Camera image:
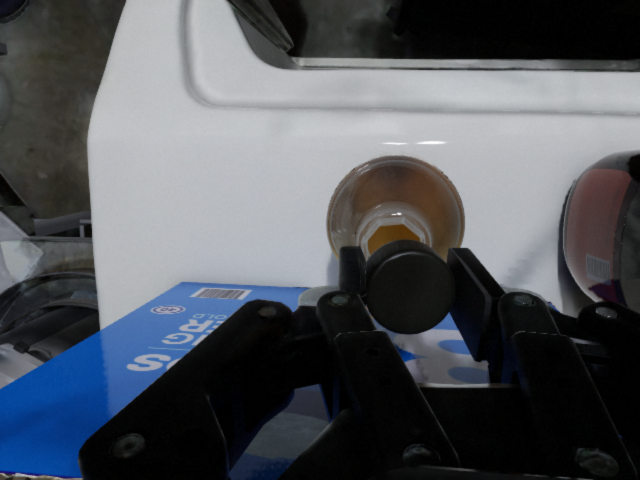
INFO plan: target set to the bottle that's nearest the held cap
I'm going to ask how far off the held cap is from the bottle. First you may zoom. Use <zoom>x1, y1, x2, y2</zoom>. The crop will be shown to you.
<zoom>320, 210, 510, 400</zoom>
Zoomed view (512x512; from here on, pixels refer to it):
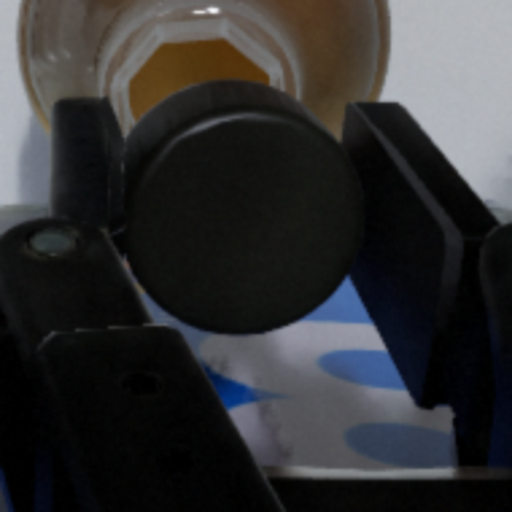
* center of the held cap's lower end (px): [225, 192]
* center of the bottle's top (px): [199, 115]
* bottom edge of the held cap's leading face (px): [221, 302]
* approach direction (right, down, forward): [0.16, -0.18, 0.97]
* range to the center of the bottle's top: 17.7 cm
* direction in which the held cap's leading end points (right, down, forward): [-0.01, -0.21, 0.98]
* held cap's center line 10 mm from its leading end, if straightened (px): [226, 214]

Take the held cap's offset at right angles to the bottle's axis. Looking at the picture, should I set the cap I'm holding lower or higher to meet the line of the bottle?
higher
